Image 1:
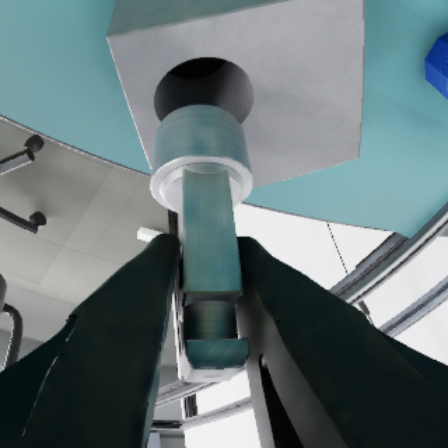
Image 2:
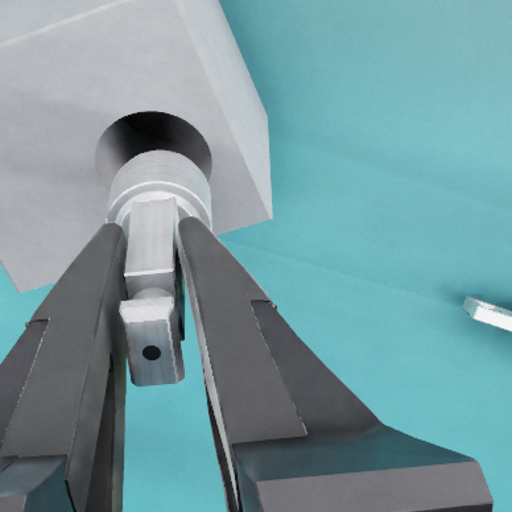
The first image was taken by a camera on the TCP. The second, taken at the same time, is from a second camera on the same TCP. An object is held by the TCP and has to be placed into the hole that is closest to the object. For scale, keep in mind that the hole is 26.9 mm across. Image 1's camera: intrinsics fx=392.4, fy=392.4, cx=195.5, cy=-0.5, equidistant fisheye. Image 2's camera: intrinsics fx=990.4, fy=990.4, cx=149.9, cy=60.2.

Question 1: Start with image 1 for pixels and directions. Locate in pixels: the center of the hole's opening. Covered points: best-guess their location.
(204, 101)
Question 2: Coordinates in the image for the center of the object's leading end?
(199, 134)
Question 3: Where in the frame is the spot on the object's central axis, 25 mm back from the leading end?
(203, 221)
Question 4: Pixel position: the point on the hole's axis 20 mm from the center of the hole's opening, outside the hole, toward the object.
(215, 151)
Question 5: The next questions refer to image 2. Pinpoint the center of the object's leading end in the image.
(160, 190)
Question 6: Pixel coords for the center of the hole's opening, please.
(153, 162)
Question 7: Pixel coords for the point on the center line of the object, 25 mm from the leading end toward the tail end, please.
(157, 251)
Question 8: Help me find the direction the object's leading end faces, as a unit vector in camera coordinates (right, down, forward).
[0.04, -0.35, 0.94]
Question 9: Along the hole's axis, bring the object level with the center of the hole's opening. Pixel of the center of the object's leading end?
(164, 158)
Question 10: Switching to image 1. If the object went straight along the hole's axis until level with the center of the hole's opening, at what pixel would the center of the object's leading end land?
(193, 103)
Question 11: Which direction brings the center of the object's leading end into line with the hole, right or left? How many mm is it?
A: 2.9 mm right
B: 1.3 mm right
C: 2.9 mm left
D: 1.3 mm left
A
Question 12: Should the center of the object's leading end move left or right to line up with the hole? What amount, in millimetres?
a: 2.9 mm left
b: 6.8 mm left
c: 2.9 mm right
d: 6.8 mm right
c
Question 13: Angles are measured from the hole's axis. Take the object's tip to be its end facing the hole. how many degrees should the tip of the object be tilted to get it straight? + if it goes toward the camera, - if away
-4°
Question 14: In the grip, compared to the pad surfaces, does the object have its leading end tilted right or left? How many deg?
Left, 1°
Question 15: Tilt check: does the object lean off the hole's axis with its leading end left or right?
Right
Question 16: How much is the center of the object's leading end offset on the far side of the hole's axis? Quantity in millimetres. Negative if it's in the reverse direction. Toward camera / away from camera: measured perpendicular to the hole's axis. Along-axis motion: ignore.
0.2
